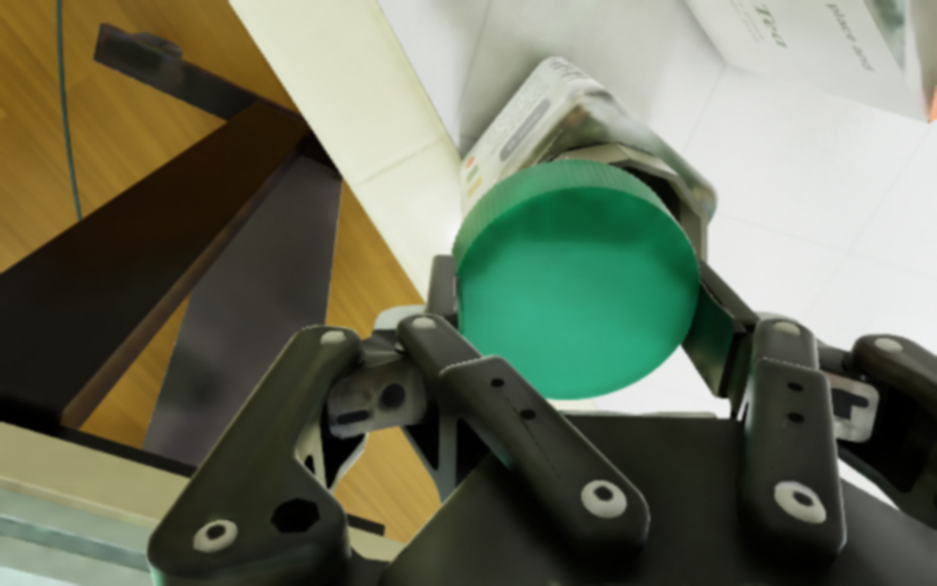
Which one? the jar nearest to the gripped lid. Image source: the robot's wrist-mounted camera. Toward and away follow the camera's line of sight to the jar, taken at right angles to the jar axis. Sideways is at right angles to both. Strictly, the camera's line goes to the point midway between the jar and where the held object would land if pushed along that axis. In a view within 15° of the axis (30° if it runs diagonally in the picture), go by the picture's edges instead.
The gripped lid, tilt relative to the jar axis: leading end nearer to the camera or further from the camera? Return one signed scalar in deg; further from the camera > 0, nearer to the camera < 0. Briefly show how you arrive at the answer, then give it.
Leading end at [562, 269]
20 mm back along its center line: [575, 304]
If it were straight, that would be at [575, 302]
The difference has a component of 1.1 px further from the camera
At about 3.24 px/mm, that's 1.1 / 3.24 = 0.3 mm
Its tail end leans asin(0.3 / 20) = 1° that way, so its leading end points nearer to the camera
Final answer: -1
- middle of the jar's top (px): [610, 258]
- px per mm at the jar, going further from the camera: 2.9
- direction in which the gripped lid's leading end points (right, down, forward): [-0.03, -0.50, 0.87]
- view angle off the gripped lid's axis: 29°
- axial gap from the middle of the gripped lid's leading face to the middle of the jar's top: 4.7 mm
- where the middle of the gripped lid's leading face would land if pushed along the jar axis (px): [559, 262]
